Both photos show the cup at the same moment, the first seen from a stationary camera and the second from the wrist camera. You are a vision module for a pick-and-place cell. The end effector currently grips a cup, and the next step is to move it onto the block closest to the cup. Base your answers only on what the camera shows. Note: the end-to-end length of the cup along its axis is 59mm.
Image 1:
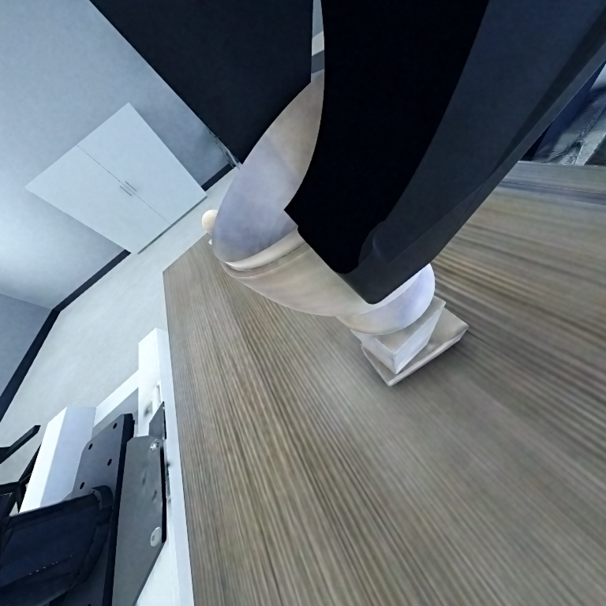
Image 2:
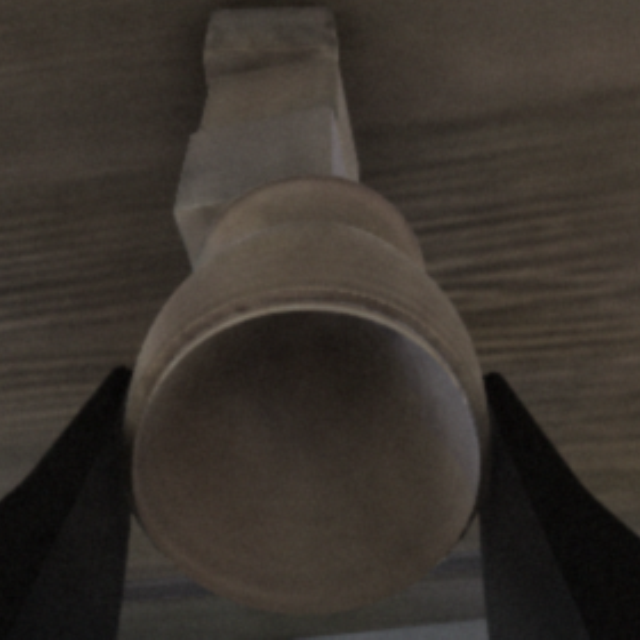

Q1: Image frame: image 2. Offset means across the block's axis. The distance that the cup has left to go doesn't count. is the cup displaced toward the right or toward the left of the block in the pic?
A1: toward the right
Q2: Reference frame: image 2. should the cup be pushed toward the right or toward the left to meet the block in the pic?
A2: toward the left
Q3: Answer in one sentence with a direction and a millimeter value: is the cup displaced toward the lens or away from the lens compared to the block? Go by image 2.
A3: It is displaced 1.0 mm toward the lens.
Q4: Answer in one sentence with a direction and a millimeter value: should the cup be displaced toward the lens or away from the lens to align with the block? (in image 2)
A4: It should be displaced 1.0 mm away from the lens.
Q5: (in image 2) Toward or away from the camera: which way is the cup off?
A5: Toward the camera
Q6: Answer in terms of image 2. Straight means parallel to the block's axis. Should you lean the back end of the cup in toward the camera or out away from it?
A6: away
